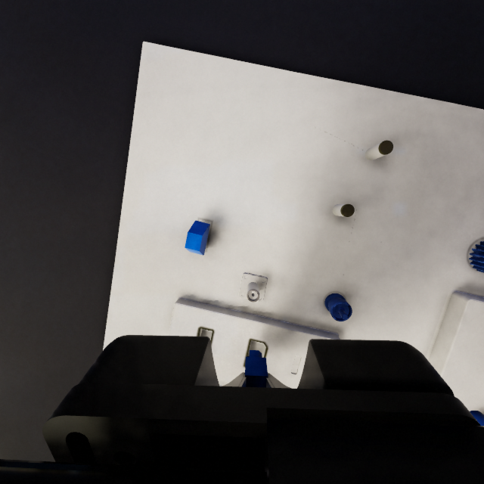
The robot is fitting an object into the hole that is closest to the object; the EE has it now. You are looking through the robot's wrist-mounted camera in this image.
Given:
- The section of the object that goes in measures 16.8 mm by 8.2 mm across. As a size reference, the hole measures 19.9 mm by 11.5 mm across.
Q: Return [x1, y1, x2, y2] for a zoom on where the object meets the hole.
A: [210, 310, 310, 410]
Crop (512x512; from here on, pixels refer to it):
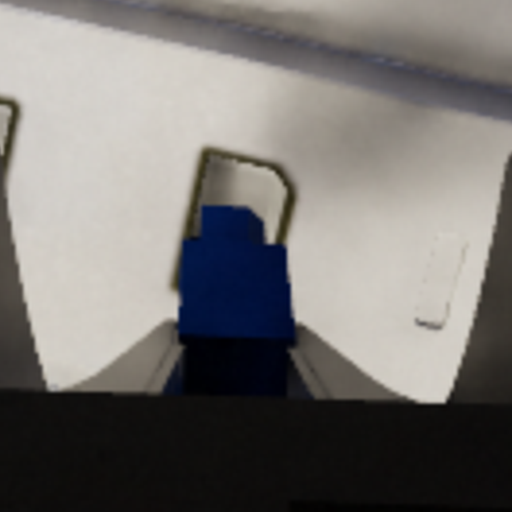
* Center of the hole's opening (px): (235, 230)
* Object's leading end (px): (232, 267)
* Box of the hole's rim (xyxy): [182, 158, 286, 299]
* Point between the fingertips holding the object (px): (227, 355)
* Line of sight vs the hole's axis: 33°
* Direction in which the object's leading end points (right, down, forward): [0.04, -0.16, 0.99]
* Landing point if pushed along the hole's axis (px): (233, 198)
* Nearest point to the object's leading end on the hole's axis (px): (234, 302)
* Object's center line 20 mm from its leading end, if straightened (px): (230, 385)

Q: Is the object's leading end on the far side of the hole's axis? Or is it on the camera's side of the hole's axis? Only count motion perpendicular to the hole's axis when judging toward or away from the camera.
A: Camera's side

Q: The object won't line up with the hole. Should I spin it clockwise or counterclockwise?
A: Spin it 11° clockwise.

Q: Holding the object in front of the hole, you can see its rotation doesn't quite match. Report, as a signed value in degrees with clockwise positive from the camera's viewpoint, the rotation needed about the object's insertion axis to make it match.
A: +11 degrees

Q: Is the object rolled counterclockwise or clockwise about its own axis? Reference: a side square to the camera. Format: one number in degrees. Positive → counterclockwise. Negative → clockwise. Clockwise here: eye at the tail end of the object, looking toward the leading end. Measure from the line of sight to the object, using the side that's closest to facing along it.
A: -1

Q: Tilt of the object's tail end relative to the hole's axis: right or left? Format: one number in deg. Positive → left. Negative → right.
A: -1
